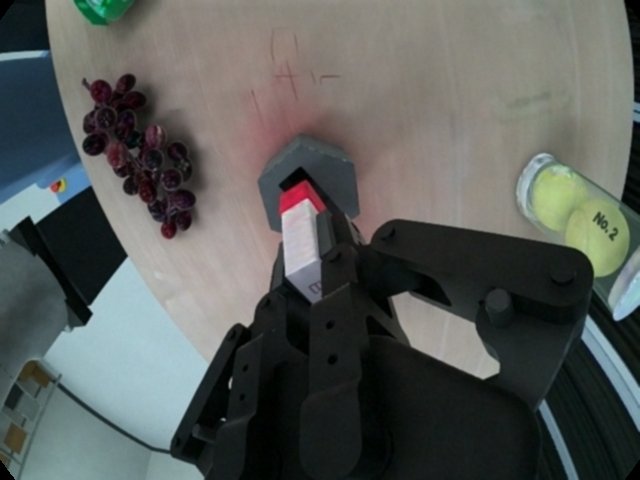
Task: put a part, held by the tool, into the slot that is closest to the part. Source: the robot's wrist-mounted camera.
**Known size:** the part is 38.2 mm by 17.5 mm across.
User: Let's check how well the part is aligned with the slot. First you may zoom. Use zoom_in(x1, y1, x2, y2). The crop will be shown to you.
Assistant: zoom_in(230, 110, 380, 260)
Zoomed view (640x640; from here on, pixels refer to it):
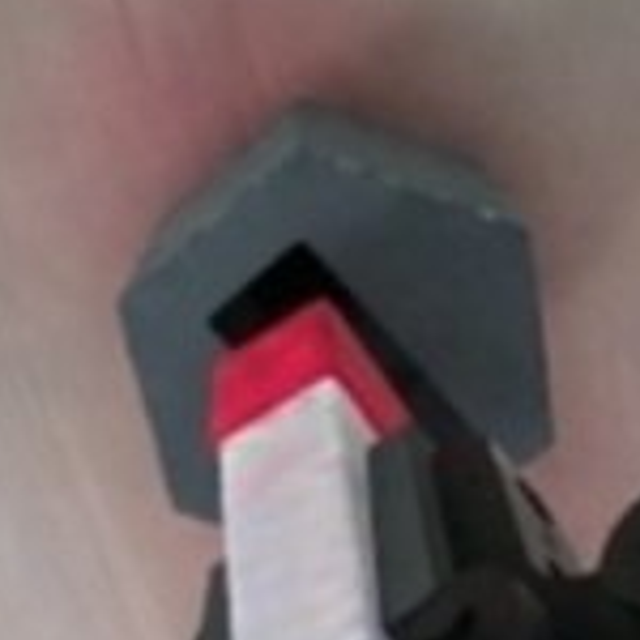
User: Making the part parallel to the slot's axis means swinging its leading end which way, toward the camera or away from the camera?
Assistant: Away
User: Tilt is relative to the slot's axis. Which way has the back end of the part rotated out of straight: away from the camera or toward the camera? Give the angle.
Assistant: Away from the camera, 3.5°
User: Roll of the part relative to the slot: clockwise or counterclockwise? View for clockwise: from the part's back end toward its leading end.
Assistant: Clockwise
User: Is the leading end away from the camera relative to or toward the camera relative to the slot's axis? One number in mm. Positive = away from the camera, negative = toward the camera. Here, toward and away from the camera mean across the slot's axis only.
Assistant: 3.0
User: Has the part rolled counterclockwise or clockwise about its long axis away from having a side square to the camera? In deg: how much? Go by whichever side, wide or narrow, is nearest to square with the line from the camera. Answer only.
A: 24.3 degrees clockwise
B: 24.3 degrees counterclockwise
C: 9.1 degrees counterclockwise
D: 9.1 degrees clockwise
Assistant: B
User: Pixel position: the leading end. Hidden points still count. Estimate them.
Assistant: x=347, y=437
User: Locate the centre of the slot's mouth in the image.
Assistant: x=342, y=376
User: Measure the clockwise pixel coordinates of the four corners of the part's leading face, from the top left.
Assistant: x=211, y=364, x=325, y=293, x=471, y=504, x=366, y=563
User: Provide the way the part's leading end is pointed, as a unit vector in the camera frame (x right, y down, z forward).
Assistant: [-0.10, -0.56, 0.82]
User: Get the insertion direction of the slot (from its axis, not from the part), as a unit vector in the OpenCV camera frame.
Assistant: [-0.06, -0.51, 0.86]
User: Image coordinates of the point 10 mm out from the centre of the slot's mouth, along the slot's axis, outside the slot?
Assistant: x=344, y=403
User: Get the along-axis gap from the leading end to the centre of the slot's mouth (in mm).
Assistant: 14.7 mm
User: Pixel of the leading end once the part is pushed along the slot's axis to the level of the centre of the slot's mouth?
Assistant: x=344, y=394
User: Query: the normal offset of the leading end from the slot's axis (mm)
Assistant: 3.0 mm
